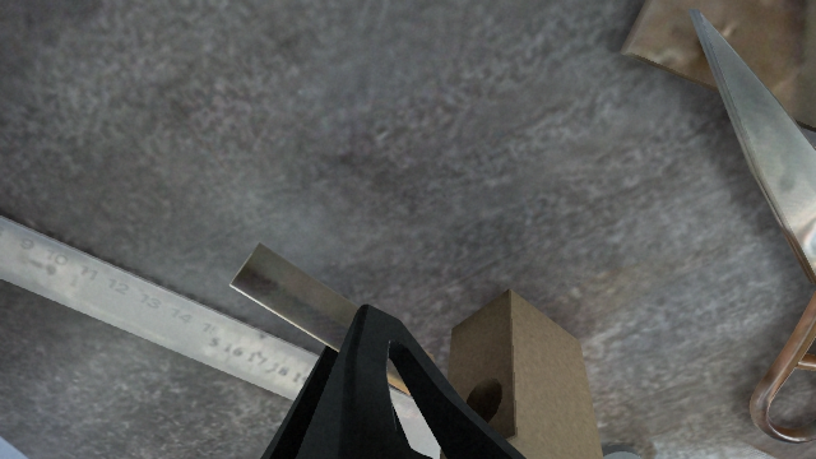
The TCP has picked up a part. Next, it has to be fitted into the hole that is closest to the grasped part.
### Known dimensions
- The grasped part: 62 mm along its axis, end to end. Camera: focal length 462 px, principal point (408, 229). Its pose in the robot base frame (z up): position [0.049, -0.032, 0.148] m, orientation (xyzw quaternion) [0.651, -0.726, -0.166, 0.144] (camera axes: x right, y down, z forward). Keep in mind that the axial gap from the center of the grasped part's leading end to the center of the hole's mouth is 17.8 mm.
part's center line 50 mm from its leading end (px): (281, 288)
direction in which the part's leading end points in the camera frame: [0.78, 0.57, 0.27]
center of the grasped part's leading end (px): (420, 374)
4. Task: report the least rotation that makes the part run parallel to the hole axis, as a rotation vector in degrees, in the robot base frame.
[0, 0, -1]
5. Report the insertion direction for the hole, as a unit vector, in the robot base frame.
[-0.72, -0.70, 0.00]
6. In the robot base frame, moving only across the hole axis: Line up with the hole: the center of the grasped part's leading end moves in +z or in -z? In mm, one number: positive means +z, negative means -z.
6.0
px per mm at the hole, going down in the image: 3.4
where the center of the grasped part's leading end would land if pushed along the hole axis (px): (463, 402)
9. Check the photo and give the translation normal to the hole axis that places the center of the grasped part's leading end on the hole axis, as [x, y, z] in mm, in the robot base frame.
[5.3, -5.5, 6.0]
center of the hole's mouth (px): (482, 402)
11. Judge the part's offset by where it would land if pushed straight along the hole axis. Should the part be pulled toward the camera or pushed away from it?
pulled
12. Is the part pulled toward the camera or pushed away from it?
pushed
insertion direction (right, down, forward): [0.77, 0.58, 0.27]
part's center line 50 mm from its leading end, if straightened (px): (283, 286)
